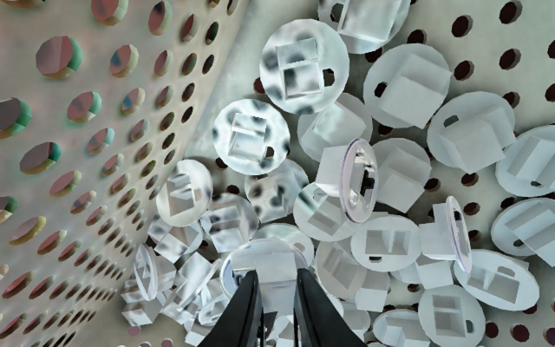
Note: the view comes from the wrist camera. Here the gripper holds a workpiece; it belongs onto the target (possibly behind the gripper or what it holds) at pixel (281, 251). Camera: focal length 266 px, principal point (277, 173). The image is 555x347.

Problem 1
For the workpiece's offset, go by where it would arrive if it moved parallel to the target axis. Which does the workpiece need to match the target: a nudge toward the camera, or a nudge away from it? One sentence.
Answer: It needs a nudge away from the camera.
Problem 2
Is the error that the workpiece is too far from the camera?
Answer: No
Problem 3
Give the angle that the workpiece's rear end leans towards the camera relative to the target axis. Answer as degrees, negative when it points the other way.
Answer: 3
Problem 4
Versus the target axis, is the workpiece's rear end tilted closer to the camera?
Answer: Yes
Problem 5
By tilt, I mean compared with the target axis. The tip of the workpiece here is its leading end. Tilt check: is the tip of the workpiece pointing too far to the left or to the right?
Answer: left
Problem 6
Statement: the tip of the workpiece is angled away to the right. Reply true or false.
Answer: false
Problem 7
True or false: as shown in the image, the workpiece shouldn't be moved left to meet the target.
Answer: True
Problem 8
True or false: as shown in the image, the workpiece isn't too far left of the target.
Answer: False
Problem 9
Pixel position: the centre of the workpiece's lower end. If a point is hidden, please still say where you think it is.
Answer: (264, 270)
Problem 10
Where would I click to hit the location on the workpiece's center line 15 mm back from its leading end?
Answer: (267, 302)
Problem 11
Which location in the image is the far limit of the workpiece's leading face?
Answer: (260, 301)
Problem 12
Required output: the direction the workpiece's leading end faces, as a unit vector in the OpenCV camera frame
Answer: [-0.10, -0.39, 0.91]
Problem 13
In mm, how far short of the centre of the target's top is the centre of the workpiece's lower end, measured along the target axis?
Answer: 29 mm
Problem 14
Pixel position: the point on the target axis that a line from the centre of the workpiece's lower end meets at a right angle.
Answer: (274, 299)
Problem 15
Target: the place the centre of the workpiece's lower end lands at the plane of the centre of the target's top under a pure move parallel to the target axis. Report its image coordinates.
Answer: (273, 226)
